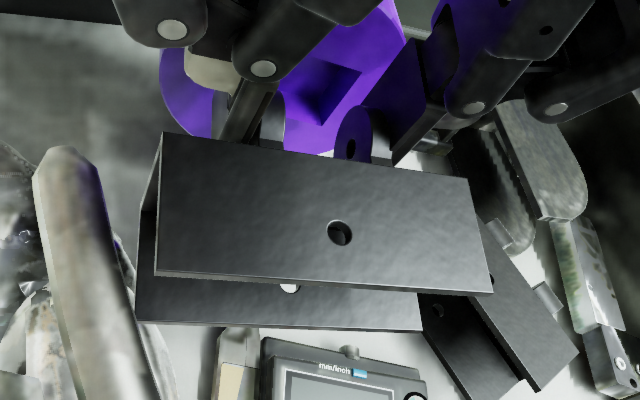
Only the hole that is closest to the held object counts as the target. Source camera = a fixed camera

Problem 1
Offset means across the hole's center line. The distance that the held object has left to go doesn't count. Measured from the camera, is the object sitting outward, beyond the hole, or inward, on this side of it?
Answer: Inward
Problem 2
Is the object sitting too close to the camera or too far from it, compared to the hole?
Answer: Too close
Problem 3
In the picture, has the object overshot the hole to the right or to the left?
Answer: It has overshot to the right.
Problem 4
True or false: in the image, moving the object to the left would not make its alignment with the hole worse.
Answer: True
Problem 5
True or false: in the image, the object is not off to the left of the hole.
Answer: True
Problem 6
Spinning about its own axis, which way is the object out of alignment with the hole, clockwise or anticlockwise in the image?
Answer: It's out anticlockwise.
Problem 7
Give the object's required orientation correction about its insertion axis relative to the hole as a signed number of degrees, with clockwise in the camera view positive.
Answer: 6°
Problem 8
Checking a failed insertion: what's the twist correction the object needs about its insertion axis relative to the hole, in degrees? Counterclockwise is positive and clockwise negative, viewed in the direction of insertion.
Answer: -6°
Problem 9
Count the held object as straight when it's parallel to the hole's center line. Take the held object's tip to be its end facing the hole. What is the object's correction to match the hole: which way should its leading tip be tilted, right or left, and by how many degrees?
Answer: Left, 4 degrees
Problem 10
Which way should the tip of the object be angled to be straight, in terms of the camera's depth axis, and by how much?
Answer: Away from the camera, 5°
